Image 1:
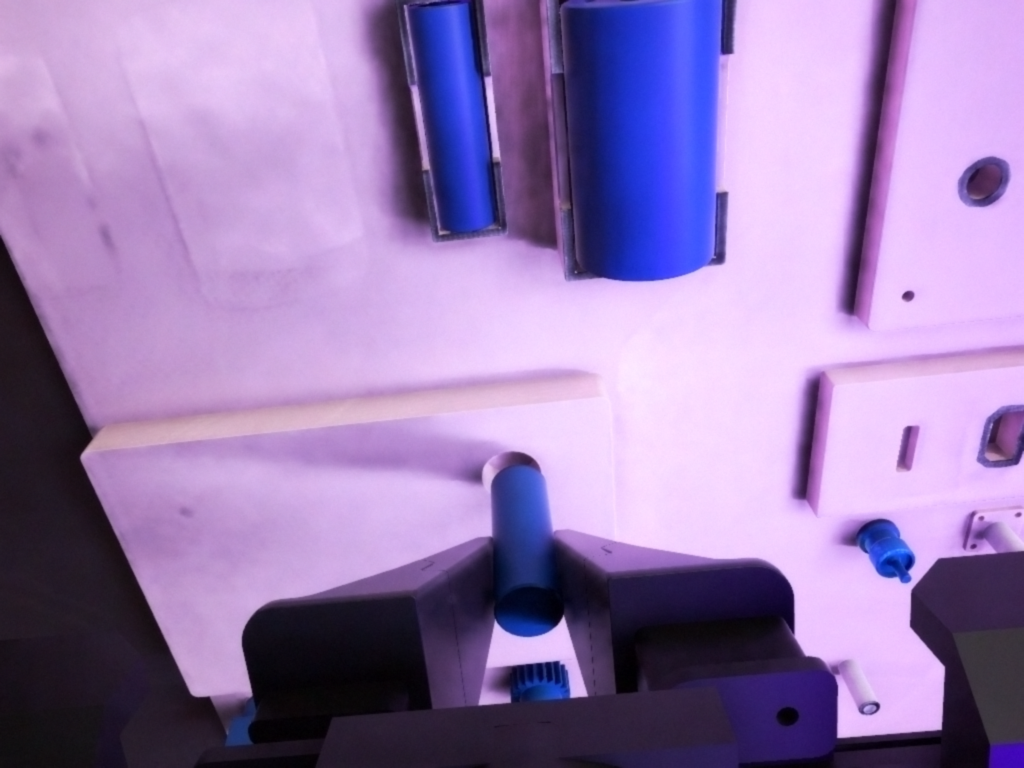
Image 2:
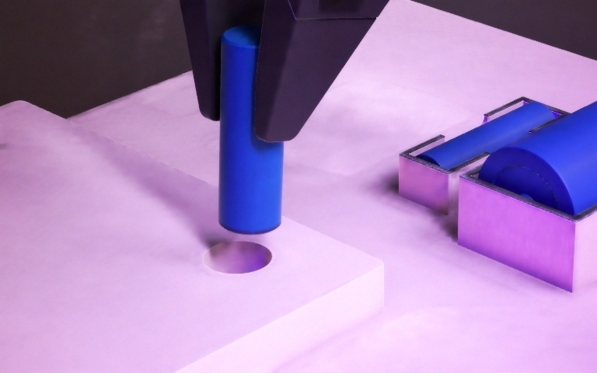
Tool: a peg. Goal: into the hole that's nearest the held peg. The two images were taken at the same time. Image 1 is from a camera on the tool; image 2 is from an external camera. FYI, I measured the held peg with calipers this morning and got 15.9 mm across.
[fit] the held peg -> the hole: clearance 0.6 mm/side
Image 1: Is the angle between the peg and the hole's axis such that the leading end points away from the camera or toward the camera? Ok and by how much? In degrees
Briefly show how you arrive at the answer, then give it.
If it were straight, the peg would be seen about 38° from end-on
It's seen about 34° from end-on
Its back end leans 38 - 34 = 4° toward the camera, so its leading end points away from the camera
Final answer: Away, 4°

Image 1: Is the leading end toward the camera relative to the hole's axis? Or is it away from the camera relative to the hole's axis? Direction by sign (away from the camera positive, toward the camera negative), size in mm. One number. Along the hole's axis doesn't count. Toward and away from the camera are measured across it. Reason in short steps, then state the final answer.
Image 1: leading end at (518, 487), hole at (511, 475)
Image 2: leading end at (249, 222), hole at (237, 256)
Let g be the gap along the axis, d the offset away from image 1's camera, and s the offset to the right in image 1
s ≈ 1.8 mm
In image 1 it looks 3.4 mm out along the axis: 0.6 g + 0.8 d - 0.01 s = 3.4
In image 2 it looks 8.5 mm out along the axis: 0.88 g - 0.31 d - 0.36 s = 8.5
Solving: g = 9.4 mm, d = -2.8 mm
Final answer: -2.8

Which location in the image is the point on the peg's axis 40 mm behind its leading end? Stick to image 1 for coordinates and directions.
(526, 583)

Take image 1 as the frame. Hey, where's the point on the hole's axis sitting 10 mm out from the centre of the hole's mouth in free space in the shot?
(513, 497)

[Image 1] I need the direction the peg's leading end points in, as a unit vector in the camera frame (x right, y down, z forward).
[-0.04, -0.45, 0.89]

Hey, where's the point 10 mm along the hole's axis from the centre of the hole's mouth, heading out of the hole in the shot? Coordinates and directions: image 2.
(236, 221)

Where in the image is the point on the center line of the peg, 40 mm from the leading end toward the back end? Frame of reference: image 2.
(253, 72)

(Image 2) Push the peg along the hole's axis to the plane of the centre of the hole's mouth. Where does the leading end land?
(250, 255)

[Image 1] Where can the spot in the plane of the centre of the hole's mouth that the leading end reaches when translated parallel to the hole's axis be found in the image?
(517, 467)

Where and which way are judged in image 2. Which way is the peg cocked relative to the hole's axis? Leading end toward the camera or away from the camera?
Toward

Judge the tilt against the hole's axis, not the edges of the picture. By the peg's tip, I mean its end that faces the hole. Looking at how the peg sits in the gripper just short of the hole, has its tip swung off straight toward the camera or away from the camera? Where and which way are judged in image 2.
Its tip has swung 2° toward the camera.

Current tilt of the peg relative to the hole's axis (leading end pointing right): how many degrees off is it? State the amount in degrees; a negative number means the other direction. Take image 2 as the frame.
-3
